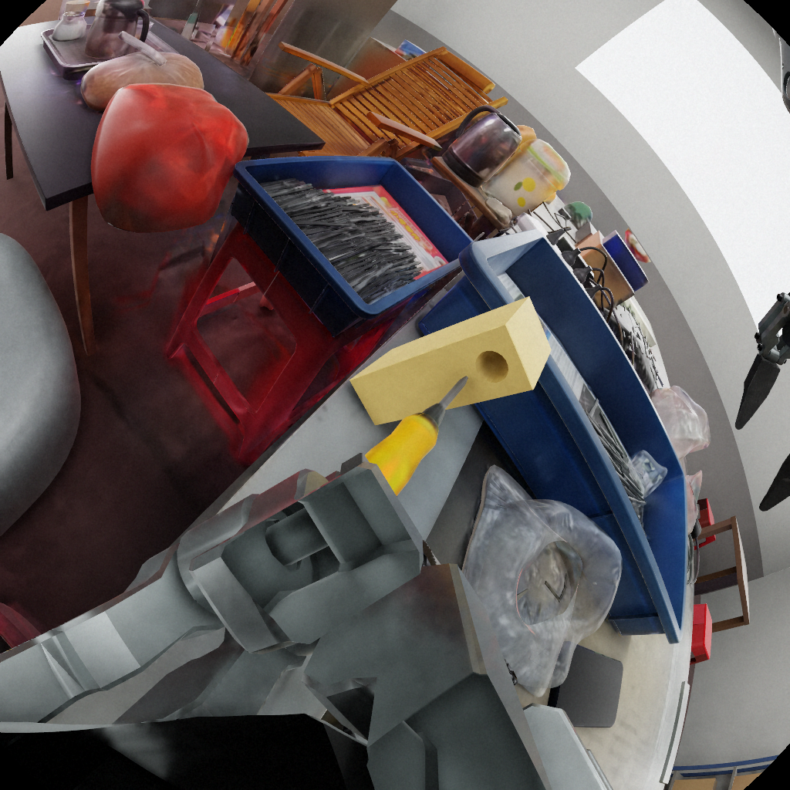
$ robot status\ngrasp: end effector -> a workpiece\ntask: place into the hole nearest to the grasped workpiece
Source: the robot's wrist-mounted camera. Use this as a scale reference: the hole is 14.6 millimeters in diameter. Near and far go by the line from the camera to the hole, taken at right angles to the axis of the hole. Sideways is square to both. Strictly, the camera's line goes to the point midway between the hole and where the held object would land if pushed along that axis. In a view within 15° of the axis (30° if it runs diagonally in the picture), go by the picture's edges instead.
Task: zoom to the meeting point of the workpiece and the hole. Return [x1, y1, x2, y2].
[410, 320, 520, 430]
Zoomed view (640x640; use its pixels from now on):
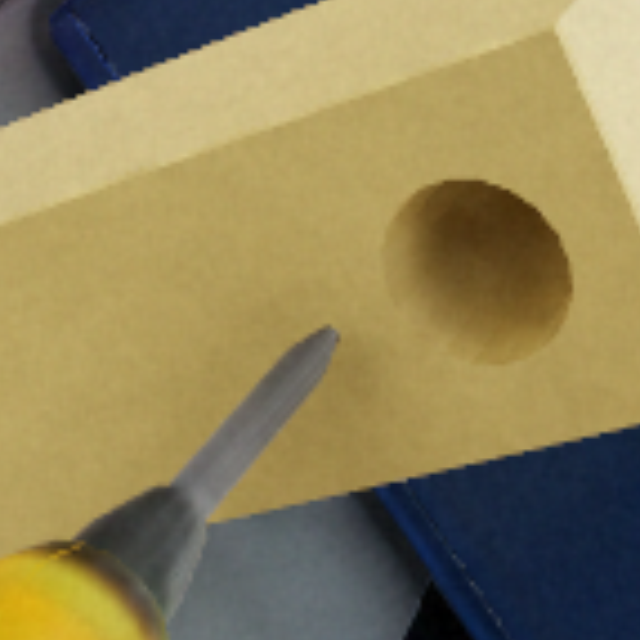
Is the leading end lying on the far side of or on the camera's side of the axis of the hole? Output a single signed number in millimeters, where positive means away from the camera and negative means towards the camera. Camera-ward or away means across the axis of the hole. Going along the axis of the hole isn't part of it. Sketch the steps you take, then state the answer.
Leading end at [329, 335], hole at [475, 273]
Gap along the axis ≈ 3.4 mm
Pushed straight in, it lands at [346, 314]
Its miss has a component of 114.0 px away from the camera
Scale that way ≈ 11.41 px/mm
Offset = 114.0 / 11.41 = 10.0 mm
Answer: 10.0
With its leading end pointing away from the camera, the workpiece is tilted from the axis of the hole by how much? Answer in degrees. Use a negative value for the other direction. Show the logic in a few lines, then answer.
If it were straight, the workpiece would be seen about 35° from end-on
It's seen about 36° from end-on
Its rear end leans 36 - 35 = 1° away from the camera, so its leading end points towards the camera
Answer: -1
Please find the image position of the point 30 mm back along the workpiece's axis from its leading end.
[146, 549]
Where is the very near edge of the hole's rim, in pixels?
[531, 204]
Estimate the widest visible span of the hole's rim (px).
202 px
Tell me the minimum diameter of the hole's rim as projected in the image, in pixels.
171 px
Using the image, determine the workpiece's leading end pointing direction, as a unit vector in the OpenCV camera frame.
[0.53, -0.48, 0.70]
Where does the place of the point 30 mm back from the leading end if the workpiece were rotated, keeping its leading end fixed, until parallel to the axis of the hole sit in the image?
[150, 546]
